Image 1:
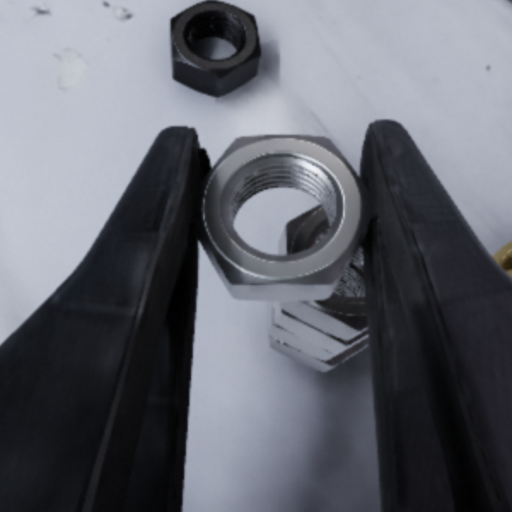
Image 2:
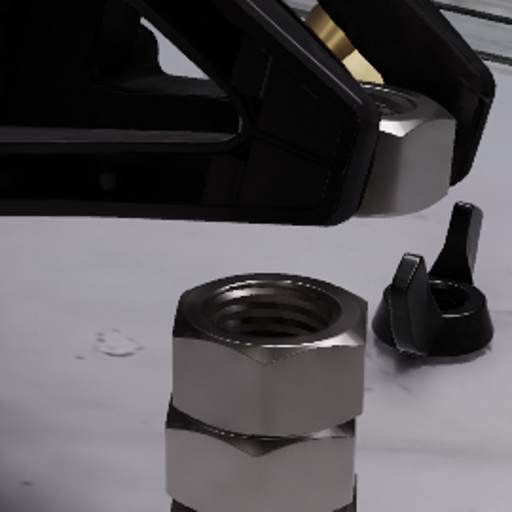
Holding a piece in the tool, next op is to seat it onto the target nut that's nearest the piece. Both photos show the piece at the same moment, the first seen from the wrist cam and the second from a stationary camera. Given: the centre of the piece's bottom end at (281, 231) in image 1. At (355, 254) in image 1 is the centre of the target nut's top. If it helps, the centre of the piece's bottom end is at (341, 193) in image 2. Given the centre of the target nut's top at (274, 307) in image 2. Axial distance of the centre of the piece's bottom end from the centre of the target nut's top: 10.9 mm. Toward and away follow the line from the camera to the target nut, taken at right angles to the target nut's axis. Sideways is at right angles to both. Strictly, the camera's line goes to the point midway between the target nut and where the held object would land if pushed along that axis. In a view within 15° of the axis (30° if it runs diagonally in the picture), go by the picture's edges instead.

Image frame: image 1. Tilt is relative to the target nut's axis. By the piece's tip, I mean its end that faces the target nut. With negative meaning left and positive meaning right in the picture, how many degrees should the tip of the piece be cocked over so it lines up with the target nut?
-5.1°

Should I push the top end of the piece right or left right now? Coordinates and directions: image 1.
Right

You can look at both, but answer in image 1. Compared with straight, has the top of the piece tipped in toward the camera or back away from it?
It has tipped 4.1 degrees in toward the camera.

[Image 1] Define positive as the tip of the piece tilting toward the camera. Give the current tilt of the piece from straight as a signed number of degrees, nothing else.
-4.1
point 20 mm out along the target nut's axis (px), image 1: (385, 213)
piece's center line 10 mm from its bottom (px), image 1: (282, 210)
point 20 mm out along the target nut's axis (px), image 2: (279, 152)
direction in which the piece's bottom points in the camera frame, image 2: [-0.11, 0.91, 0.40]
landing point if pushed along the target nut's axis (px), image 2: (337, 273)
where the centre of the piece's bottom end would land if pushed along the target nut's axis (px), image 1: (272, 252)

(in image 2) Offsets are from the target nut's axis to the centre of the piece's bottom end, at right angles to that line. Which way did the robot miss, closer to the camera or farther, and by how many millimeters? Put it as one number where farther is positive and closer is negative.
+12 mm

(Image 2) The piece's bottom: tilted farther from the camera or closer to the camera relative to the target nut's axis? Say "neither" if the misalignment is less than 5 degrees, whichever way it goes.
closer

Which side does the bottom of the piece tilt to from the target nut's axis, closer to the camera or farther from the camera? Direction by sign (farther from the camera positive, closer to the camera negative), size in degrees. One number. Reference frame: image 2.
-6.1
